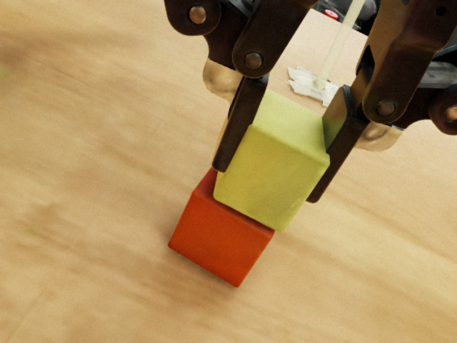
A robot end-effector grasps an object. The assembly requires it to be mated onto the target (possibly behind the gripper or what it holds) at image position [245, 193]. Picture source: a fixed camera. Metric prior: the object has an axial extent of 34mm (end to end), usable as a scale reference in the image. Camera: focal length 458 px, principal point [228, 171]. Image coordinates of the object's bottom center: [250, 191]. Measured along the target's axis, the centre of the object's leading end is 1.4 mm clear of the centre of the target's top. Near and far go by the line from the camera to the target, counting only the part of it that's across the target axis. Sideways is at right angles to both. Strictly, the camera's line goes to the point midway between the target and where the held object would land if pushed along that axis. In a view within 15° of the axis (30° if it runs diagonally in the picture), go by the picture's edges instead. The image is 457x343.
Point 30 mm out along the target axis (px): [279, 133]
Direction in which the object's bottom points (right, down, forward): [-0.35, 0.72, 0.60]
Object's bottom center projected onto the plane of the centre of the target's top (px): [249, 194]
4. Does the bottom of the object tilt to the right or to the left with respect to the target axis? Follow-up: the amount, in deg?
1° right
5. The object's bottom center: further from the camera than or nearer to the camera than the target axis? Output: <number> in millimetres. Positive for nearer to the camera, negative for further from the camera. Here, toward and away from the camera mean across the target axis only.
-0.8
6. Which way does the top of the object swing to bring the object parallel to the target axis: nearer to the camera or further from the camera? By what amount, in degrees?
1° nearer
